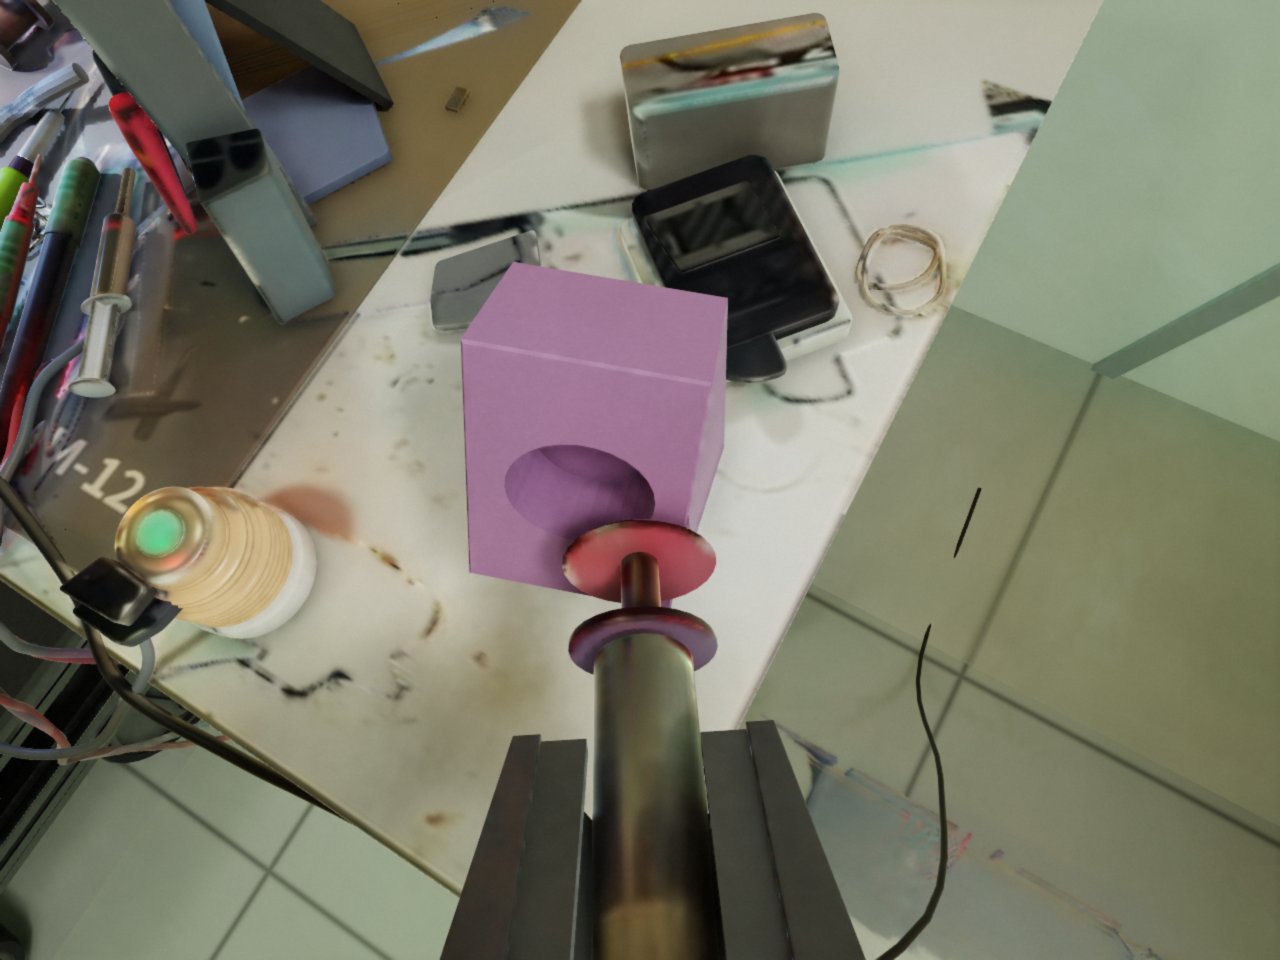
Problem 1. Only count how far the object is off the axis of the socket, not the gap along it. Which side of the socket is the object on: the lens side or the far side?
the far side

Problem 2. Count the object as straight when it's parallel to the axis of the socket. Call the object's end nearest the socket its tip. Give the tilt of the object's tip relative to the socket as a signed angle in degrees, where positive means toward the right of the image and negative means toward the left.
-12°

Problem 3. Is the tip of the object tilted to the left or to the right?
The tip is tilted to the left.

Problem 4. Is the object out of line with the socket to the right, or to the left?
right

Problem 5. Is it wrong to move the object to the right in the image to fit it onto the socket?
Yes

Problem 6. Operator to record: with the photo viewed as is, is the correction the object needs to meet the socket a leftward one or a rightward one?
Leftward
